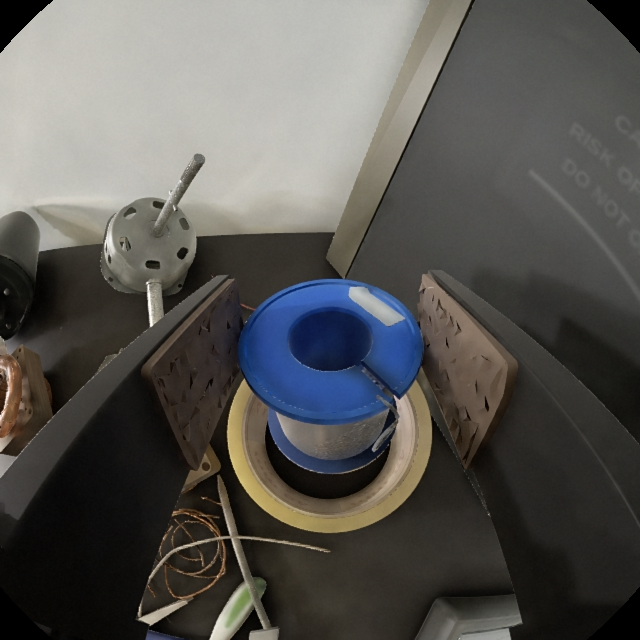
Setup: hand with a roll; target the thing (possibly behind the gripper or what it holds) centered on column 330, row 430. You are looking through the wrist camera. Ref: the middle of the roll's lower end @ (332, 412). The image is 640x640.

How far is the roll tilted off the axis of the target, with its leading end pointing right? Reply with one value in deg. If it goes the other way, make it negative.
2
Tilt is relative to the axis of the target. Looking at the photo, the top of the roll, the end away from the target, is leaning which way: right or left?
left
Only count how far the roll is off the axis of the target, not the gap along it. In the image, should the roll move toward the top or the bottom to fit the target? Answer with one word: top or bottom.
bottom
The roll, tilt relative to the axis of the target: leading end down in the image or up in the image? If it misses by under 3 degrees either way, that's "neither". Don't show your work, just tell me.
down
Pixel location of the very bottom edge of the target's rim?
(330, 515)
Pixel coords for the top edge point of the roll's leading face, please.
(332, 361)
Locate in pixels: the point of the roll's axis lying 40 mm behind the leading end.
(330, 345)
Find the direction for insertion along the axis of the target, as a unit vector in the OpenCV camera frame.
[0.01, 0.45, 0.89]
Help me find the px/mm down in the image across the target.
2.1
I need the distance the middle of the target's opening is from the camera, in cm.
13.4 cm
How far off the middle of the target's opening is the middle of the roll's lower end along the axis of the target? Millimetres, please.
Can't tell exactly from nearly end-on: about 18 to 32 mm. A side view would settle it.
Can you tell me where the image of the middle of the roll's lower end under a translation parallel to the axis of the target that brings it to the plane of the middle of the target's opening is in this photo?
(331, 419)
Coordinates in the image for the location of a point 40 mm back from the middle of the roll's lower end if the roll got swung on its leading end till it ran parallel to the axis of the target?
(337, 390)
